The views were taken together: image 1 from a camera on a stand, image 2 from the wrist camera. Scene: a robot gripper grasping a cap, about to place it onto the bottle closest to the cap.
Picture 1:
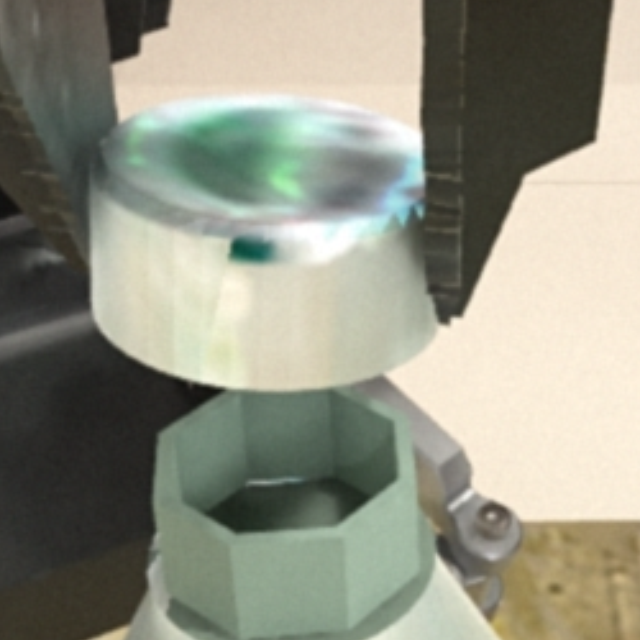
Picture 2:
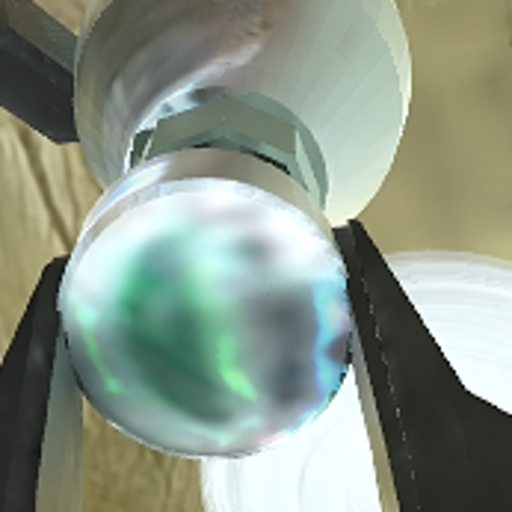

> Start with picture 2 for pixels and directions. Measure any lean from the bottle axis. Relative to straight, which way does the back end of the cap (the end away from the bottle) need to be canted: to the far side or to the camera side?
Far side
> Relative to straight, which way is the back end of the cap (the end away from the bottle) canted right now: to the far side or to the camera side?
Camera side
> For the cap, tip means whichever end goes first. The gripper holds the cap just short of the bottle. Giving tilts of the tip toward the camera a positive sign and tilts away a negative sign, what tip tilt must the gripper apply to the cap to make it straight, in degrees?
+8°
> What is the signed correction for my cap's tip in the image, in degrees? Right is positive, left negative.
2°
